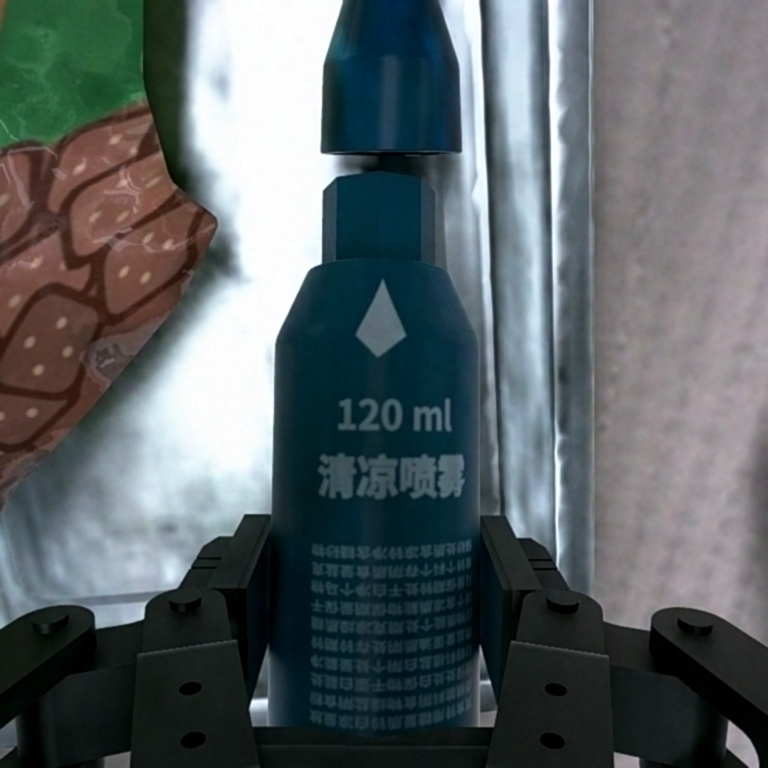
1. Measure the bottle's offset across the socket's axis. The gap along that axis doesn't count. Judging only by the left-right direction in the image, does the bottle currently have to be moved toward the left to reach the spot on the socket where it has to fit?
No

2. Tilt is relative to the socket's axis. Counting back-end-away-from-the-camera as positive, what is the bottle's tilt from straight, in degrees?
-20 degrees

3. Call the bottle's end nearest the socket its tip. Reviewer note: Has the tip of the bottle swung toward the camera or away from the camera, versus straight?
The tip has swung 20° away from the camera.
